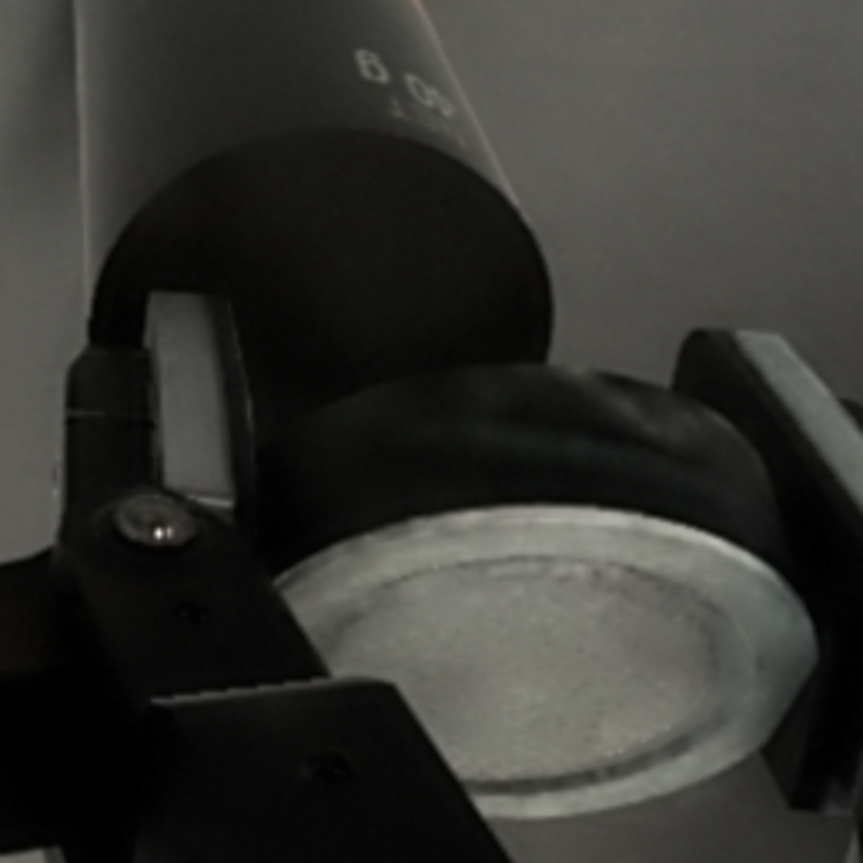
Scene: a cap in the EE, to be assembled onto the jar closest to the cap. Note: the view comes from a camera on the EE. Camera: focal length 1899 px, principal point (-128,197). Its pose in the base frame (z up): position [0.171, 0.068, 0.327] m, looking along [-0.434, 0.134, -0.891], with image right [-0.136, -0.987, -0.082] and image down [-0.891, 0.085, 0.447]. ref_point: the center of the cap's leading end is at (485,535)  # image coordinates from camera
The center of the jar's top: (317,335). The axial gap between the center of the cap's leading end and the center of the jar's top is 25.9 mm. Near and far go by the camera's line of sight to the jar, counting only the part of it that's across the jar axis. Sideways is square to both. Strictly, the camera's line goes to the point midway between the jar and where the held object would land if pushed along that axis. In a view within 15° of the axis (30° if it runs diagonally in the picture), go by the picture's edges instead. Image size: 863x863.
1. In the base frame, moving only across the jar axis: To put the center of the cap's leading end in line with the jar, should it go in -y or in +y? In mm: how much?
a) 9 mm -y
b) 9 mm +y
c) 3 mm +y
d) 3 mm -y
b
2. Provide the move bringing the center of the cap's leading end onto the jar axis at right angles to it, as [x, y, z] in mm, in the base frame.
[3.0, 9.2, 0.0]
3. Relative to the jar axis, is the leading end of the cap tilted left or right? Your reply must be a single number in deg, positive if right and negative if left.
7
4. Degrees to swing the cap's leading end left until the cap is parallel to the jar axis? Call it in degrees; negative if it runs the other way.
7
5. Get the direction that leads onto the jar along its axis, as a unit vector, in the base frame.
[0.00, 0.00, -1.00]
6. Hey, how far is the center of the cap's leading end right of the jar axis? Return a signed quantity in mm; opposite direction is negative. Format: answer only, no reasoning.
8
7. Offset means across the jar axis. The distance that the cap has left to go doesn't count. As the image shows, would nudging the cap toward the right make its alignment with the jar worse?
Yes
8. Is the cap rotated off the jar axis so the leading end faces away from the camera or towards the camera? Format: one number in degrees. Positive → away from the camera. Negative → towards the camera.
-18
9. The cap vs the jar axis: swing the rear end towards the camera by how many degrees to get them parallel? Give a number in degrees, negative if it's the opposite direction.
18
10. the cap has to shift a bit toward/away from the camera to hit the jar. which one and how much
toward, 5 mm
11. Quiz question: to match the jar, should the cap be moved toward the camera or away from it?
Toward it
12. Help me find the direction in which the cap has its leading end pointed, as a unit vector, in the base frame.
[0.32, -0.05, -0.95]
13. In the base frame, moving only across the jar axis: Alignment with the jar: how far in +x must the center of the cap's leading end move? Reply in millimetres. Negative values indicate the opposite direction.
3
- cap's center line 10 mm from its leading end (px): (505,650)
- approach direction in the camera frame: [0.08, -0.45, 0.89]
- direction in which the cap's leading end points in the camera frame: [0.08, -0.71, 0.70]
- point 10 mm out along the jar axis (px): (332,396)
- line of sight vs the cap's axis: 56°
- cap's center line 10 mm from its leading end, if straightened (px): (514,620)
